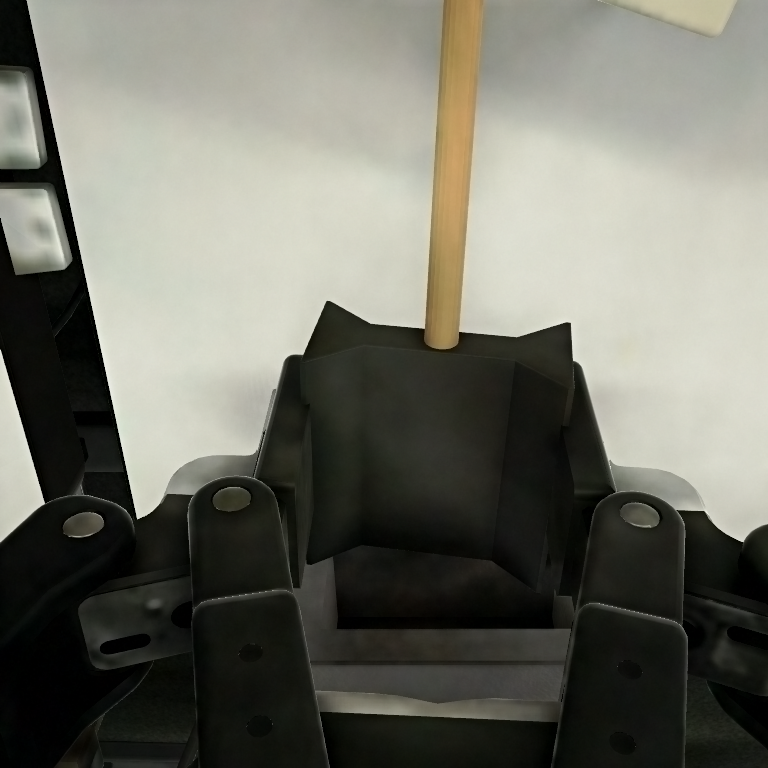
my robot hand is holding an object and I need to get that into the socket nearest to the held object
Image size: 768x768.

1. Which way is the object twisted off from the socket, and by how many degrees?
Clockwise, 7°
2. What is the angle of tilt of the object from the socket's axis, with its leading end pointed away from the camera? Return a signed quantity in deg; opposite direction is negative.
1
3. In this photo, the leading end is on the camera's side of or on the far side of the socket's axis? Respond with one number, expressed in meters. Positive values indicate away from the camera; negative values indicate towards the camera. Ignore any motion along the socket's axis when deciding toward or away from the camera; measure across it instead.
0.000
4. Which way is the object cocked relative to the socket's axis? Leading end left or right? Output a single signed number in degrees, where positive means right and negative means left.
-3
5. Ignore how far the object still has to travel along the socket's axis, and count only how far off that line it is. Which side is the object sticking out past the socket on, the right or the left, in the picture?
left
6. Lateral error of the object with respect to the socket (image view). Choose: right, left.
Left
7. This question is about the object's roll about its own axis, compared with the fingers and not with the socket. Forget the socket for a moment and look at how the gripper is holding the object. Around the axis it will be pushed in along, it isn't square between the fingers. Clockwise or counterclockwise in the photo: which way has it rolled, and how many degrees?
clockwise, 6 degrees
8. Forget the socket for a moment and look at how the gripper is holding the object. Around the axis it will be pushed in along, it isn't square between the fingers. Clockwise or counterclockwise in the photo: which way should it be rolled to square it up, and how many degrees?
counterclockwise, 6 degrees
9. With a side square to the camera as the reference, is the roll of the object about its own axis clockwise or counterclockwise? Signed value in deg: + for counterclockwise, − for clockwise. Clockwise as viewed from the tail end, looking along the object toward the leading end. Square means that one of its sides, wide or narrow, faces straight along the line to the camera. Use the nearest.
-3
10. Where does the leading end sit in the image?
[427, 541]
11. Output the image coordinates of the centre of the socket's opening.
[446, 579]
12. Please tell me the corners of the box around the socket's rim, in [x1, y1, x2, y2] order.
[320, 534, 578, 629]
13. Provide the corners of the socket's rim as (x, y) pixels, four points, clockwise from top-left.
[331, 536], [559, 534], [578, 628], [320, 629]
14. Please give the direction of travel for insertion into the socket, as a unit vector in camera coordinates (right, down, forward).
[0.03, 0.85, 0.53]
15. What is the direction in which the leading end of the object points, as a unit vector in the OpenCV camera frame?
[-0.02, 0.84, 0.55]
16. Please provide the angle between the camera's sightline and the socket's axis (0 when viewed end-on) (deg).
46
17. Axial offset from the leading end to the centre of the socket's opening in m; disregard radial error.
0.010 m
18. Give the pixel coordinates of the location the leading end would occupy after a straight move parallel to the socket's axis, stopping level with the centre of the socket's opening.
[428, 578]
